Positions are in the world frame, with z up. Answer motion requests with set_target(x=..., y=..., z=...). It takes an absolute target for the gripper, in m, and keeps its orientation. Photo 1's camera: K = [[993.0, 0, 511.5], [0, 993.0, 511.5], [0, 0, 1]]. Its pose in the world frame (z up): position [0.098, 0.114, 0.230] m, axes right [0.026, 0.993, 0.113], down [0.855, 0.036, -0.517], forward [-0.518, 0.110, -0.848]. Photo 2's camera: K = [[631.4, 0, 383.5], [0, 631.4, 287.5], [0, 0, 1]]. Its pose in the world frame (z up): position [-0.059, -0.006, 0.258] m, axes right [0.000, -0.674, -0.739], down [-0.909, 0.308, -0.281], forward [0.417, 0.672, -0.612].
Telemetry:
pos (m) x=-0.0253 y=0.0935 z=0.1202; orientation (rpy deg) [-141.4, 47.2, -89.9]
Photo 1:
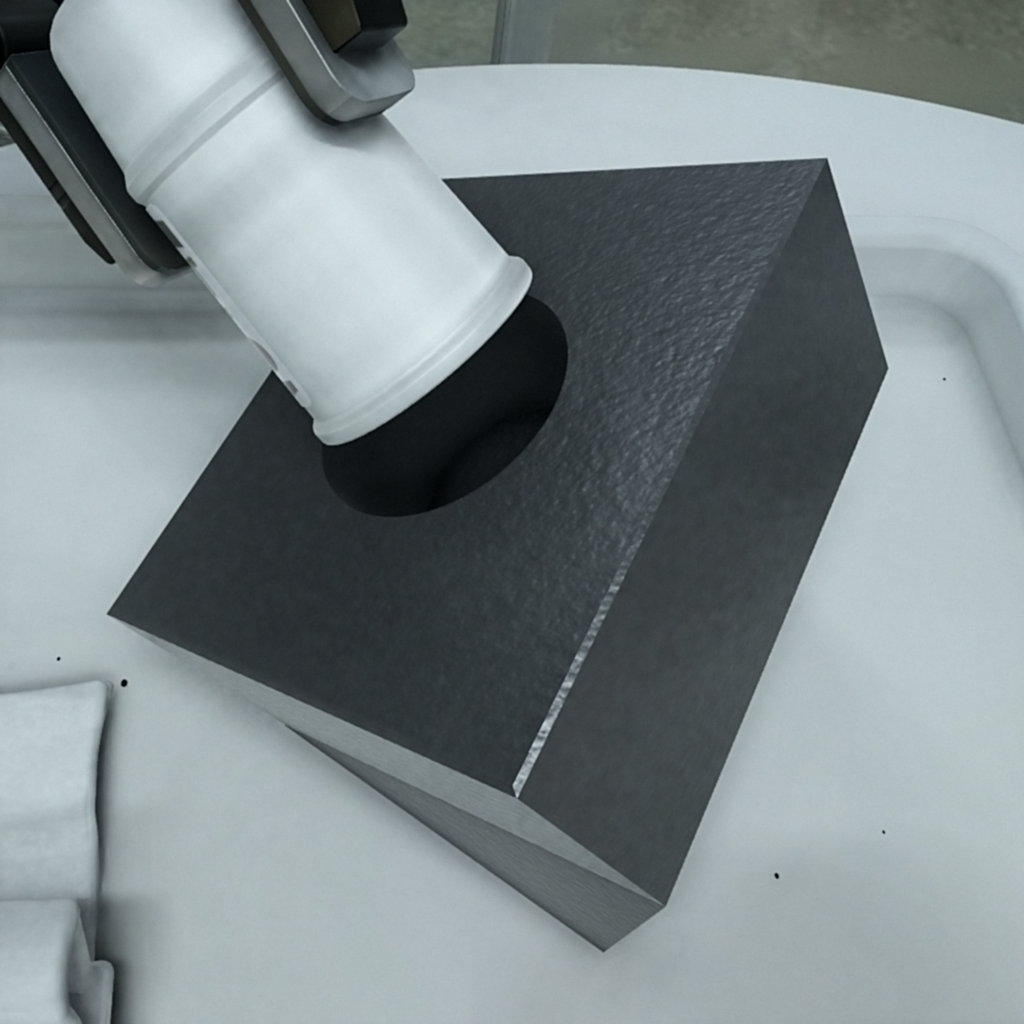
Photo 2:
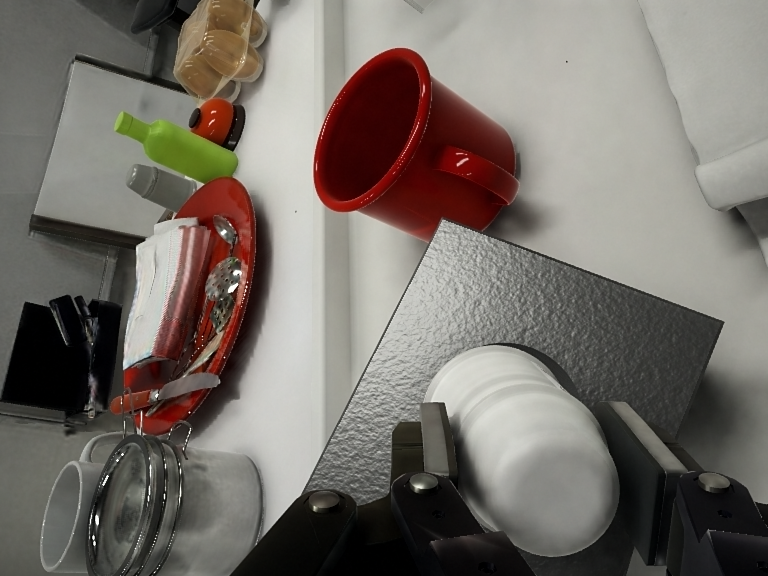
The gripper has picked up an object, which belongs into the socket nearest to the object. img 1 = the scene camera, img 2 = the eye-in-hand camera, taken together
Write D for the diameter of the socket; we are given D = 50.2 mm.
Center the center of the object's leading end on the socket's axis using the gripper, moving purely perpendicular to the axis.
set_target(x=-0.0244, y=0.0912, z=0.1188)
